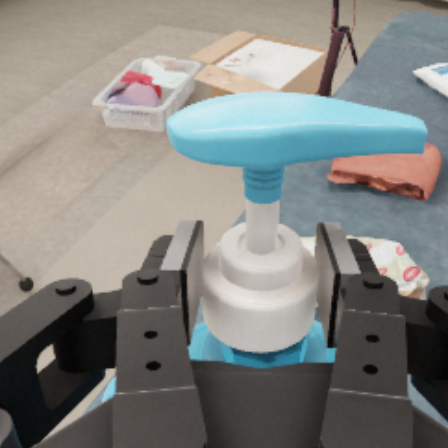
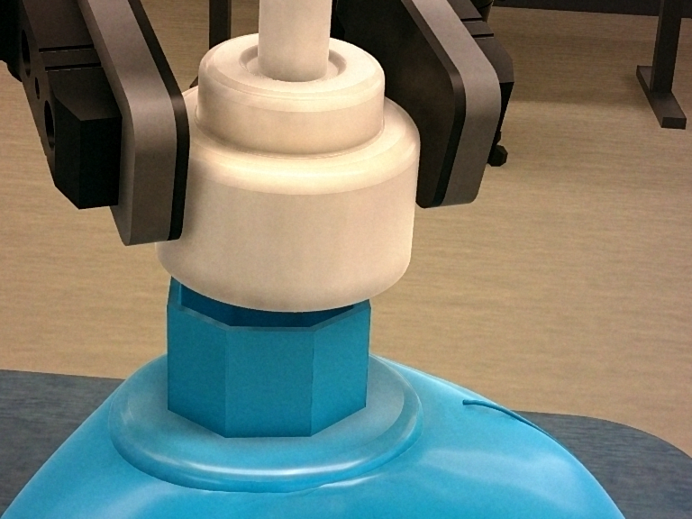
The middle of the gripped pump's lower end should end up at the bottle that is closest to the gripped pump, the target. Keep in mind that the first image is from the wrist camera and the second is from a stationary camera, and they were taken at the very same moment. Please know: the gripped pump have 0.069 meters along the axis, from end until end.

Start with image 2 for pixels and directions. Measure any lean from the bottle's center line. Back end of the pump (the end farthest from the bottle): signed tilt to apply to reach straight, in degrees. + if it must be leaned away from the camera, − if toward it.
8°
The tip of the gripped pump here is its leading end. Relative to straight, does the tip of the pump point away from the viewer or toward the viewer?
away
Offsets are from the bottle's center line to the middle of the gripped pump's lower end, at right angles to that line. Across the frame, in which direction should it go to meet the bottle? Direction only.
left
